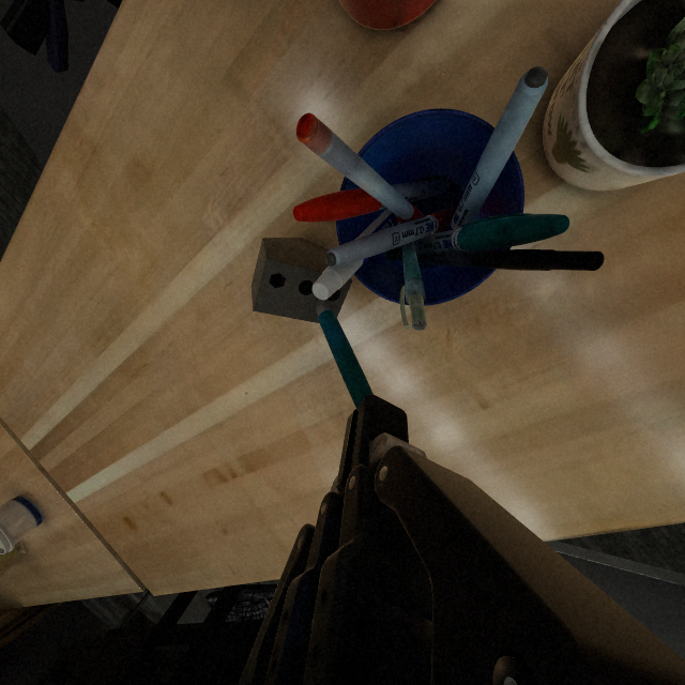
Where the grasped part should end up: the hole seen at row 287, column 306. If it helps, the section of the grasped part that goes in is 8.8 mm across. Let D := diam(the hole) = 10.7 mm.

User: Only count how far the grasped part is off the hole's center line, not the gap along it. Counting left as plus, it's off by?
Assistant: -4.1 mm
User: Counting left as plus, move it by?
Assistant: 4.1 mm
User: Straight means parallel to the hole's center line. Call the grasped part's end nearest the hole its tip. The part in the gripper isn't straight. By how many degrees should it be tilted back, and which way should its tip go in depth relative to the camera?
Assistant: 14°, tip away from the camera
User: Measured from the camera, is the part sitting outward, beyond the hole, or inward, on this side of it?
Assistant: Outward
